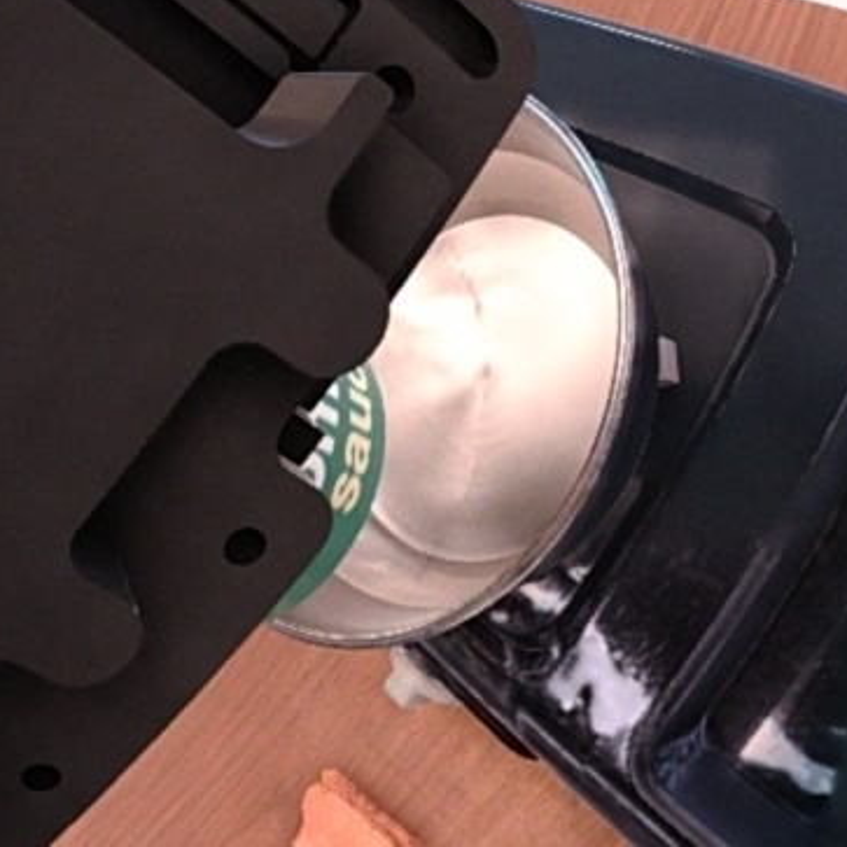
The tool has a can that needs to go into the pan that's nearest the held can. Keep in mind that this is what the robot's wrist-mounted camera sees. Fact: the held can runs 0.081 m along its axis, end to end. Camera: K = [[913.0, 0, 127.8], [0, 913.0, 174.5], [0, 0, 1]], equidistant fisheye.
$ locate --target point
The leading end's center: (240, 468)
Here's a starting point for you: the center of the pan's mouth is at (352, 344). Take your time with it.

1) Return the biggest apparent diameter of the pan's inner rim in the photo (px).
566

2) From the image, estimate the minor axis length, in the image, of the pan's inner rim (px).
433

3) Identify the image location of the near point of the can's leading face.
(372, 512)

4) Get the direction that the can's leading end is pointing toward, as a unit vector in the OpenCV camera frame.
[0.70, 0.50, 0.50]

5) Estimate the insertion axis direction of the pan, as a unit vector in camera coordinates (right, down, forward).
[0.78, 0.33, 0.53]

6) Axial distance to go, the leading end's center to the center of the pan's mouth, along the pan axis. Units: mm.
14.3 mm

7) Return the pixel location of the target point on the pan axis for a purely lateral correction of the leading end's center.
(305, 328)

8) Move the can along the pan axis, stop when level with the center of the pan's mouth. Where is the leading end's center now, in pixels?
(290, 476)

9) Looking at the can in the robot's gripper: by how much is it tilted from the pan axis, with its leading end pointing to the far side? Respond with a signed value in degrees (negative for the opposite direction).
1

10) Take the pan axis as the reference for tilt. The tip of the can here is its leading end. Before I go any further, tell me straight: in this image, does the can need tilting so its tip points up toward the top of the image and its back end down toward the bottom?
Yes

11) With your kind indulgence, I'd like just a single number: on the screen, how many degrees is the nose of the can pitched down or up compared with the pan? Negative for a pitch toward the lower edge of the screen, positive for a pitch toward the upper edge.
-11°

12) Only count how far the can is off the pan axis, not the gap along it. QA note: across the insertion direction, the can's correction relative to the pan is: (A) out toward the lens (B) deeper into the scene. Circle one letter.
A

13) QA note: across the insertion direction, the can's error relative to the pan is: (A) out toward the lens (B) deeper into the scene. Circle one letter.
B
